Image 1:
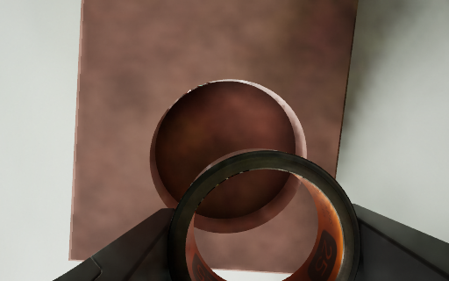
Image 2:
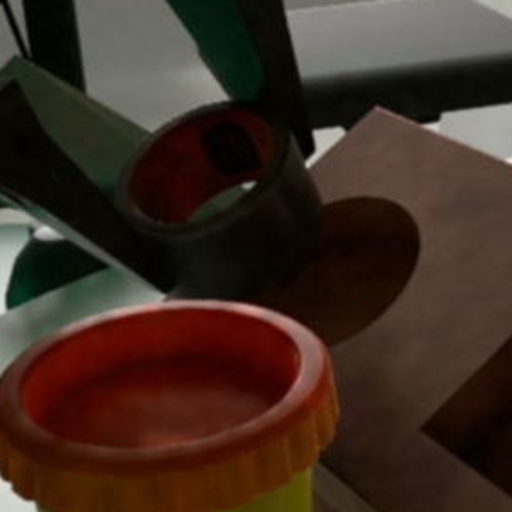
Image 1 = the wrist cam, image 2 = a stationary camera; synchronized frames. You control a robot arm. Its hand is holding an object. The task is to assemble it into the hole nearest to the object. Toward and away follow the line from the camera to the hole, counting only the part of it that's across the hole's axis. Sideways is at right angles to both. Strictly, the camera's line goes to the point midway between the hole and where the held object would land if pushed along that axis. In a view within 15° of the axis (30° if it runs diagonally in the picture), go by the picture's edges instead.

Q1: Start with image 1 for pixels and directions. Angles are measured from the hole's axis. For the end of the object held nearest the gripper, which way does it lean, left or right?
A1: left

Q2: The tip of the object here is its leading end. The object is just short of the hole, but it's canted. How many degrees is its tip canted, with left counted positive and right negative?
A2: -3°

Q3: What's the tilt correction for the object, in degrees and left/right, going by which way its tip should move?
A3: 3° left

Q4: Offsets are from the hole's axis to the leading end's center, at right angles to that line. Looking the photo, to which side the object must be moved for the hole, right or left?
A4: Left

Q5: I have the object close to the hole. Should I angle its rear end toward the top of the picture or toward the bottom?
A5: Bottom

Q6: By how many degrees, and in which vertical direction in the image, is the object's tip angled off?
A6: 7° down

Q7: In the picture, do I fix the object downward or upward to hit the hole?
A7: Fix it upward in the picture.

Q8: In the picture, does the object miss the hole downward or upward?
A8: It misses downward in the picture.
